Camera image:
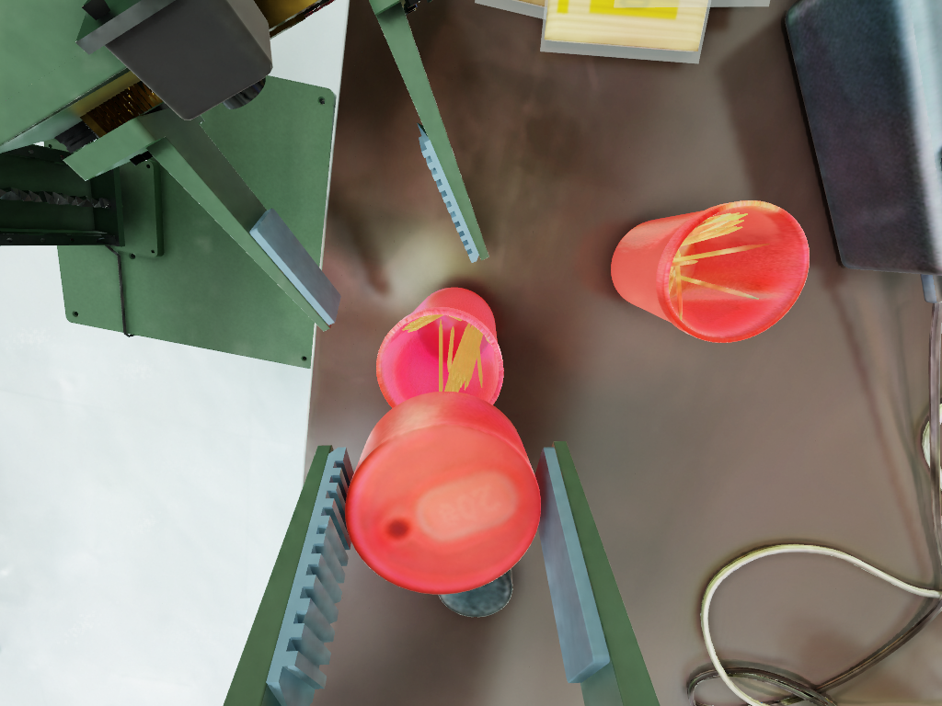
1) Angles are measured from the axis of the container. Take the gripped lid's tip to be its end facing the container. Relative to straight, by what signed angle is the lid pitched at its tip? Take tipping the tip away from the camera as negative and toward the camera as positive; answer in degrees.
-5°
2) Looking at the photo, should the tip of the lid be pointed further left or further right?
It should be pointed further right.
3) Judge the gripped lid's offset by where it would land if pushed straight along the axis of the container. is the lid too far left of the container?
no
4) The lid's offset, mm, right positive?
9.3 mm
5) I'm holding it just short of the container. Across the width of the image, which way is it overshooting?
To the right.
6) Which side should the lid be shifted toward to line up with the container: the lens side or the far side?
the lens side
